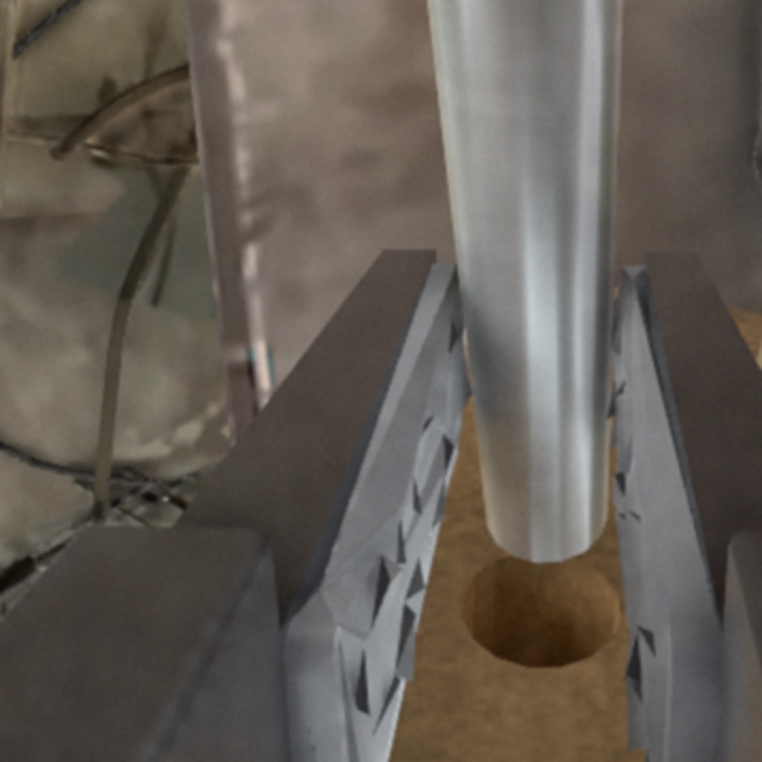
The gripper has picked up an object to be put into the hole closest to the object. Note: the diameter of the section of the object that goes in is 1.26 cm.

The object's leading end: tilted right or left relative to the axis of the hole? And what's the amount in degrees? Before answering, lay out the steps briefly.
Leading end at [547, 524]
30 mm back along its center line: [536, 244]
If it were straight, that would be at [570, 217]
The difference has a component of 31.2 px left
At about 12.08 px/mm, that's 31.2 / 12.08 = 2.6 mm
Its tail end leans asin(2.6 / 30) = 5° that way, so its leading end points right
=> Right, 5°
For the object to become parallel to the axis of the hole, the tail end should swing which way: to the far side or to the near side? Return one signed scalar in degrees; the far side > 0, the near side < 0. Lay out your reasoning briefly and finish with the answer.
If it were straight, the object would be seen about 54° from end-on
It's seen about 43° from end-on
Its tail end leans 54 - 43 = 11° to the near side, so its leading end points to the far side
=> 11
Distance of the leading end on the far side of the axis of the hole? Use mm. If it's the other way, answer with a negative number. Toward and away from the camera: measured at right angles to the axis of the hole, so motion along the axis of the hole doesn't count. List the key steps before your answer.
Leading end at [547, 524], hole at [541, 604]
Gap along the axis ≈ 9.1 mm
Pushed straight in, it lands at [541, 608]
Its miss has a component of 3.5 px to the near side
Scale that way ≈ 7.63 px/mm
Offset = 3.5 / 7.63 = 0.5 mm
=> -0.5
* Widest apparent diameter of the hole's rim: 160 px
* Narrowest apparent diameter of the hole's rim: 116 px
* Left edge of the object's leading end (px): [488, 524]
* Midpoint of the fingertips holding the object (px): [539, 342]
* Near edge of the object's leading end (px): [545, 575]
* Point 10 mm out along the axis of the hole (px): [547, 512]
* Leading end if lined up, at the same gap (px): [547, 521]
